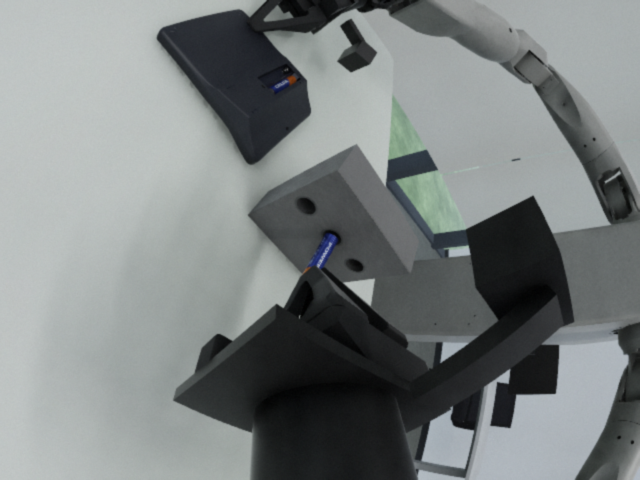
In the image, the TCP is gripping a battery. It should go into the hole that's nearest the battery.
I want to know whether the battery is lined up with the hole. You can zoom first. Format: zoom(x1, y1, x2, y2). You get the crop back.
zoom(290, 190, 390, 290)
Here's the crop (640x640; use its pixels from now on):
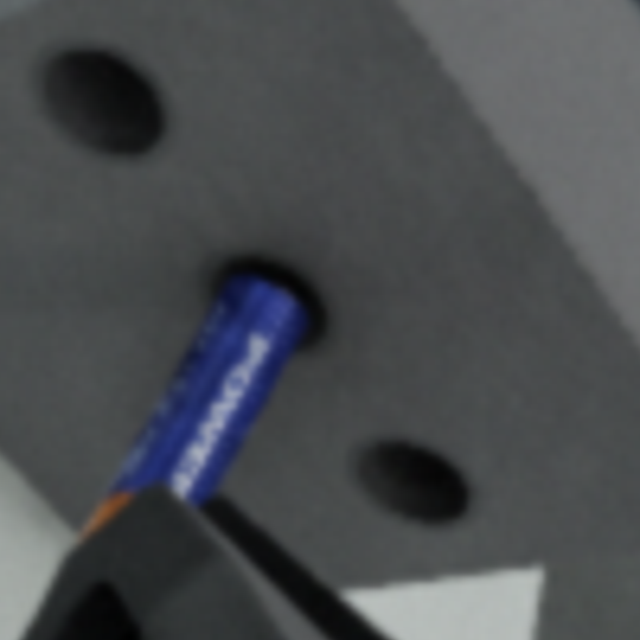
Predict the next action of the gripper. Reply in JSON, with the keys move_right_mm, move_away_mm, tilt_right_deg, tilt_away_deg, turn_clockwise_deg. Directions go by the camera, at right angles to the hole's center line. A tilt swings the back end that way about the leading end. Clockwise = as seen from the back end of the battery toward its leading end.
{"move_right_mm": 0.2, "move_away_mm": 5.5, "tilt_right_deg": 0, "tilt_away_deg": -19, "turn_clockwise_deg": 0}
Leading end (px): (271, 295)
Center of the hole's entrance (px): (267, 304)
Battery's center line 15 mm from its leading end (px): (208, 408)
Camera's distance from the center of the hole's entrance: 20.9 cm
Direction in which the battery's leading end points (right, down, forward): [0.47, -0.83, 0.31]
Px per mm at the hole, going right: 8.7
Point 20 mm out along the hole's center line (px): (198, 430)
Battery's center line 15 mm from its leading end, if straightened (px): (218, 391)
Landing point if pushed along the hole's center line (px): (281, 277)
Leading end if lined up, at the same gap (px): (257, 323)
